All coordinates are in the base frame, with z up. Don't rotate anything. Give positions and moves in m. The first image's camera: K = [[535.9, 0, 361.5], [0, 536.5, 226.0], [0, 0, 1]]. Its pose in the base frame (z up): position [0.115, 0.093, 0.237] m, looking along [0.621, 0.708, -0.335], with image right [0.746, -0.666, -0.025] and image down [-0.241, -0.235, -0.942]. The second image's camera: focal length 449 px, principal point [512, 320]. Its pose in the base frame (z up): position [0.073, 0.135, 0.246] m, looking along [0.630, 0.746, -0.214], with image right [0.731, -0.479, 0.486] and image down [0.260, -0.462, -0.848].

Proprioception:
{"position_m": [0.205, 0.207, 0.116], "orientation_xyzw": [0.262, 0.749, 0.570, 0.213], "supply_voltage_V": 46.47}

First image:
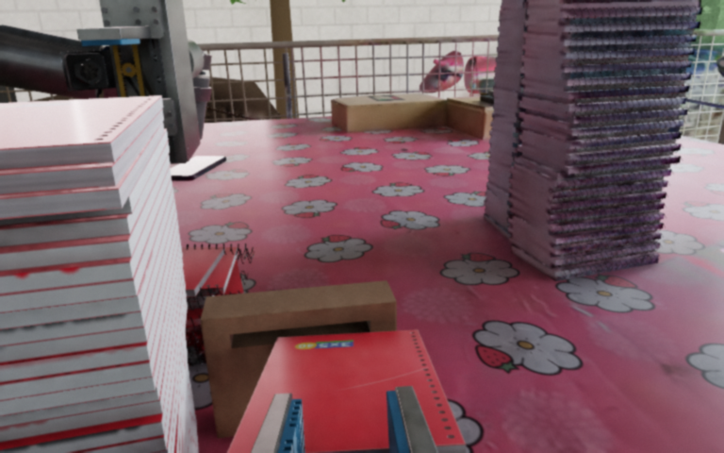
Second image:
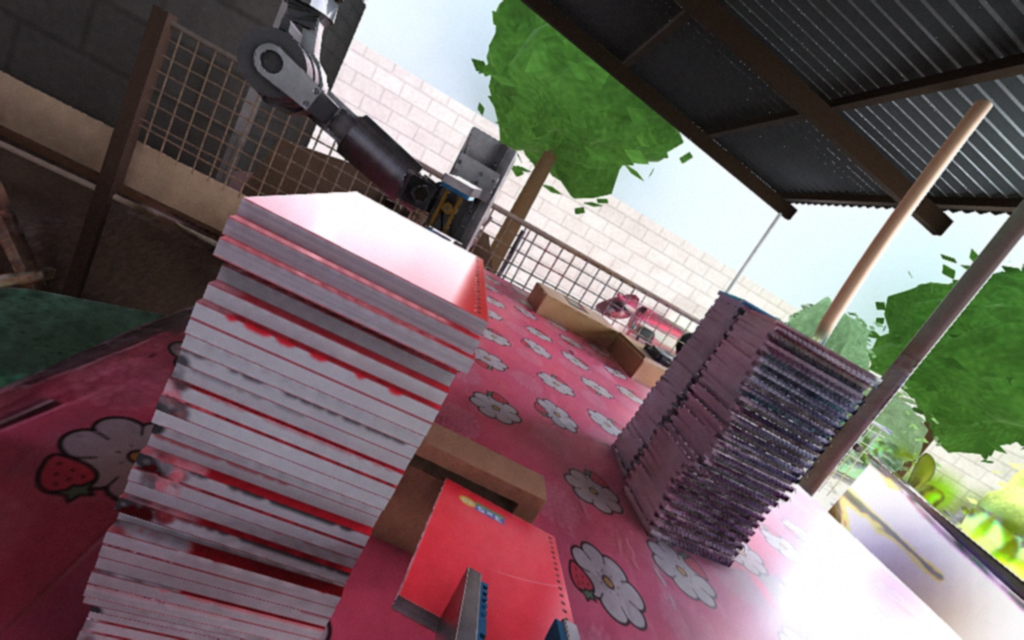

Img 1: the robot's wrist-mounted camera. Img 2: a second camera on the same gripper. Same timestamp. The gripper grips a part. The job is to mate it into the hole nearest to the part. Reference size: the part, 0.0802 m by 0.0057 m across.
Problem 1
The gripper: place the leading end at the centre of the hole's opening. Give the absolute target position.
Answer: [0.193, 0.237, 0.111]
